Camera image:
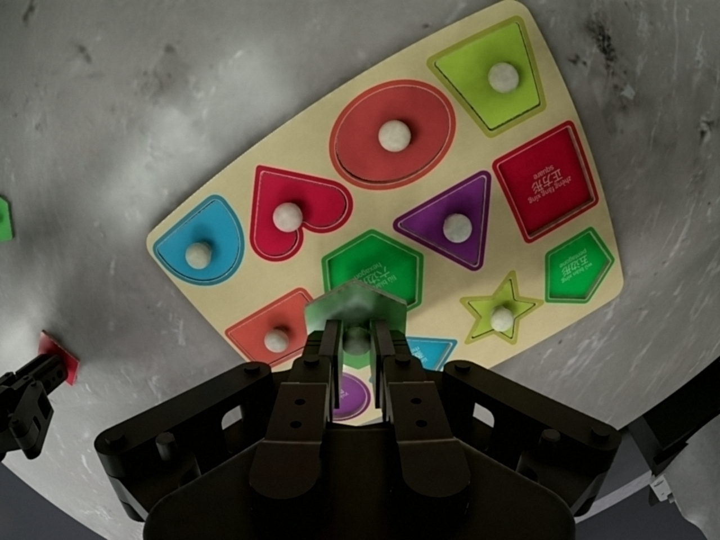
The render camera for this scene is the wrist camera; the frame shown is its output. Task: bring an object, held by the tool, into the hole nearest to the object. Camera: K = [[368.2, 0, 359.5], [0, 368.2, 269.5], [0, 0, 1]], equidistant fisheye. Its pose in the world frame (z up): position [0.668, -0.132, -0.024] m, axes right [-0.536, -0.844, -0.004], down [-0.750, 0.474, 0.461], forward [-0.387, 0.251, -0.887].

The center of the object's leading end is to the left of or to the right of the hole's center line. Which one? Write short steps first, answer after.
Leading end at (356, 325), hole at (373, 282)
Gap along the axis ≈ 29.1 mm
Pushed straight in, it lands at (357, 292)
Its miss has a component of 16.4 px left
Scale that way ≈ 1.96 px/mm
Offset = 16.4 / 1.96 = 8.4 mm
So: left

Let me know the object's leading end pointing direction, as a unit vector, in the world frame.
[0.06, -0.01, -1.00]

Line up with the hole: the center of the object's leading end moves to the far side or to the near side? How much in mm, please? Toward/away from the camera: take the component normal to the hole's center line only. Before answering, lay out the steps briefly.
Leading end at (356, 325), hole at (373, 282)
Gap along the axis ≈ 29.1 mm
Pushed straight in, it lands at (357, 292)
Its miss has a component of 9.9 px to the far side
Scale that way ≈ 1.7 px/mm
Offset = 9.9 / 1.7 = 5.8 mm
So: near side, 5.8 mm

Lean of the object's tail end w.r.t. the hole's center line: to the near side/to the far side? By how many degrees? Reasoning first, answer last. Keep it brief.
Leading end at (356, 325)
10 mm back along its center line: (356, 340)
If it were straight, that would be at (355, 339)
The difference has a component of 1.1 px to the far side
At about 1.84 px/mm, that's 1.1 / 1.84 = 0.6 mm
Its tail end leans asin(0.6 / 10) = 3° that way, so its leading end points to the near side
So: far side, 3°

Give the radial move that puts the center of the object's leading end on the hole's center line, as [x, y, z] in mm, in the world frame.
[0.7, -10.2, 0.0]
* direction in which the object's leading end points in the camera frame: [-0.02, -0.51, 0.86]
